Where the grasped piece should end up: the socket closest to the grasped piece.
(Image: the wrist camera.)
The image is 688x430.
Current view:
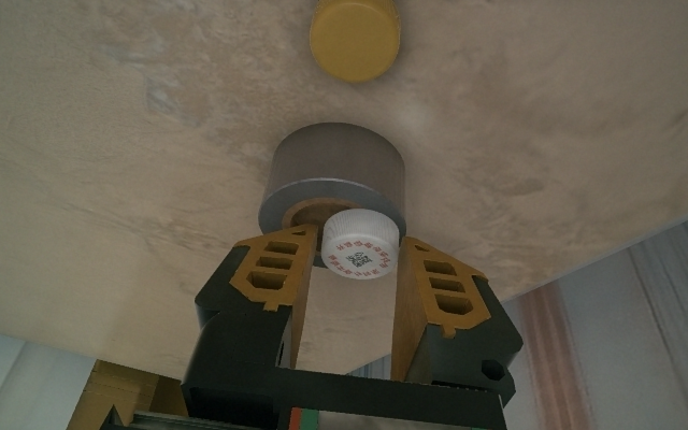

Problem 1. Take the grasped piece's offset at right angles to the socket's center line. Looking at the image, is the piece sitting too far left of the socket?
No
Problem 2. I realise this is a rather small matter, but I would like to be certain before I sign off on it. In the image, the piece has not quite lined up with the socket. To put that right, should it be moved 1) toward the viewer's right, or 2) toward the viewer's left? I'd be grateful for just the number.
2
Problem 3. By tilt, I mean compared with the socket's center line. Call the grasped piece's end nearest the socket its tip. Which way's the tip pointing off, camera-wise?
Away from the camera.
